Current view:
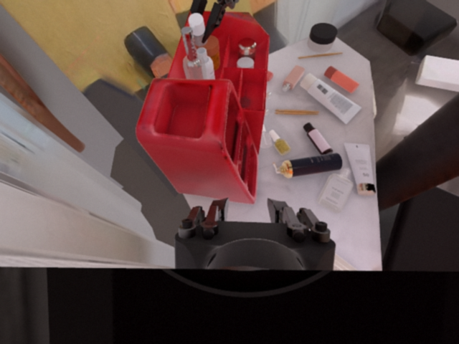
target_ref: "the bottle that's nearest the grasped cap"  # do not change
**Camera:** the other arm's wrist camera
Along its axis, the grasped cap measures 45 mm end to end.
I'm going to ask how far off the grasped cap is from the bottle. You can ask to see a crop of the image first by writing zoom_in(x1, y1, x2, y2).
zoom_in(160, 0, 260, 100)
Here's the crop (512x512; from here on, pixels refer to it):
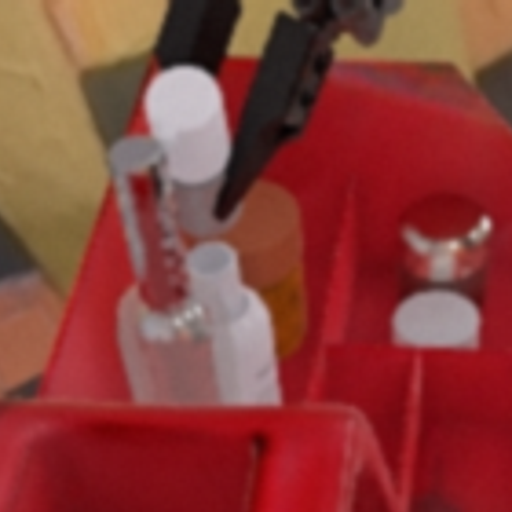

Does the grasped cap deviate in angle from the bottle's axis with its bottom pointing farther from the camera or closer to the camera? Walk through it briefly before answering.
If it were straight, the grasped cap would be seen about 58° from end-on
It's seen about 41° from end-on
Its back end leans 58 - 41 = 17° closer to the camera, so its bottom points farther from the camera
Answer: Farther

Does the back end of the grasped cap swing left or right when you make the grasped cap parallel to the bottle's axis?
Right

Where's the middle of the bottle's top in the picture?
(209, 259)

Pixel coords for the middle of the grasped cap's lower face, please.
(207, 207)

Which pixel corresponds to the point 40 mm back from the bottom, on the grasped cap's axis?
(185, 110)

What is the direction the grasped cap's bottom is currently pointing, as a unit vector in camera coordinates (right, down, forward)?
[0.04, 0.16, 0.99]

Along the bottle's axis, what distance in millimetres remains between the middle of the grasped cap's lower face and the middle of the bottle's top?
21.2 mm

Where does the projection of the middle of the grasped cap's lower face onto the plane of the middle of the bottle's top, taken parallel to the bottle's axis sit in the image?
(216, 264)

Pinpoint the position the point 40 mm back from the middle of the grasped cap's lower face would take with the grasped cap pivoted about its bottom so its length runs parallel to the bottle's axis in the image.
(186, 83)
